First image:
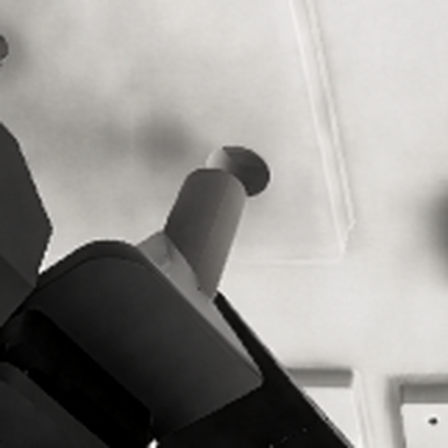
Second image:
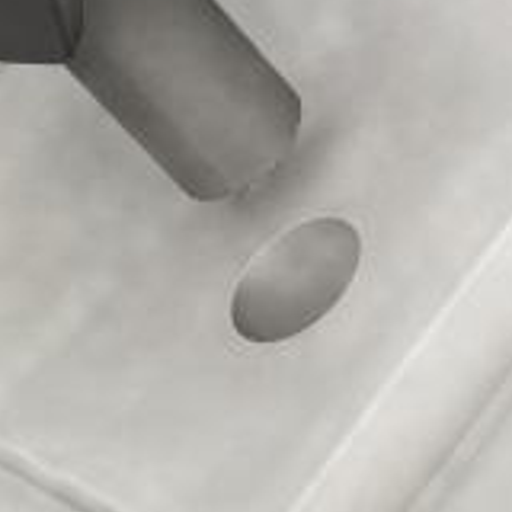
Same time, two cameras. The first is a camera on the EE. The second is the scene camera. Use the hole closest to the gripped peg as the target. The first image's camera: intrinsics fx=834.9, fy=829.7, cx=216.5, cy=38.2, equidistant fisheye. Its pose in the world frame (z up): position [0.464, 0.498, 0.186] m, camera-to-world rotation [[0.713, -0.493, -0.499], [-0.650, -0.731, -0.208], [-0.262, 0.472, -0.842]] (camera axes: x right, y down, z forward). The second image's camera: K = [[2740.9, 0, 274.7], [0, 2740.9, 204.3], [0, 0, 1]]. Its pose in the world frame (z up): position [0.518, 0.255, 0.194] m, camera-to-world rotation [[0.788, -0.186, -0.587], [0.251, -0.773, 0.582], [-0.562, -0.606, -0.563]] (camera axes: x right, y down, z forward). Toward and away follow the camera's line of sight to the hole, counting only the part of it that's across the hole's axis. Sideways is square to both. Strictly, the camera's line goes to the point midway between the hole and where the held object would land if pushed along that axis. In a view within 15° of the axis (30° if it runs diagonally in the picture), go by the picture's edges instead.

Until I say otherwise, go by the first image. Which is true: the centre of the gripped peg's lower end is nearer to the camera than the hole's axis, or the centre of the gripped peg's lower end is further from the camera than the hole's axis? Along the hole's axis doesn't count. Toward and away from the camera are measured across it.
Nearer
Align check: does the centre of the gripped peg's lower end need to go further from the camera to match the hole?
Yes
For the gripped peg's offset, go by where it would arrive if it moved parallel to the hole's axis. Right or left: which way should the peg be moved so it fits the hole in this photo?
right
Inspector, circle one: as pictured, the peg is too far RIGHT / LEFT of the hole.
Left
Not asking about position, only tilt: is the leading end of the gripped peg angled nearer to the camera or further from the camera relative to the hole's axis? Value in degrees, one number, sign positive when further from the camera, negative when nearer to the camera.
0
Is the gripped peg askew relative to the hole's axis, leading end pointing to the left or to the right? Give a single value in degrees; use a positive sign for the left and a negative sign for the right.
1
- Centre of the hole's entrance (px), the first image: (237, 172)
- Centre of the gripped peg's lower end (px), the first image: (215, 192)
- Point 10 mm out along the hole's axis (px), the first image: (228, 195)
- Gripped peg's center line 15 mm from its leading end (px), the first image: (199, 232)
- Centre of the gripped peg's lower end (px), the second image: (241, 143)
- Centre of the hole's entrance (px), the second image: (294, 278)
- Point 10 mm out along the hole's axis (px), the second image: (242, 222)
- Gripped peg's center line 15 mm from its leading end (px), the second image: (160, 55)
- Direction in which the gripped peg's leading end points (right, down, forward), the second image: [0.55, 0.60, 0.59]
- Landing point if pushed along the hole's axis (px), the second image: (325, 235)
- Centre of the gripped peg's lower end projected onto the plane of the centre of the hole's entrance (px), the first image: (231, 153)
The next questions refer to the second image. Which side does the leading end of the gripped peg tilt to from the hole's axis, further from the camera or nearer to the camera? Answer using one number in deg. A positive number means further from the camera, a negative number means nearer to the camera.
2
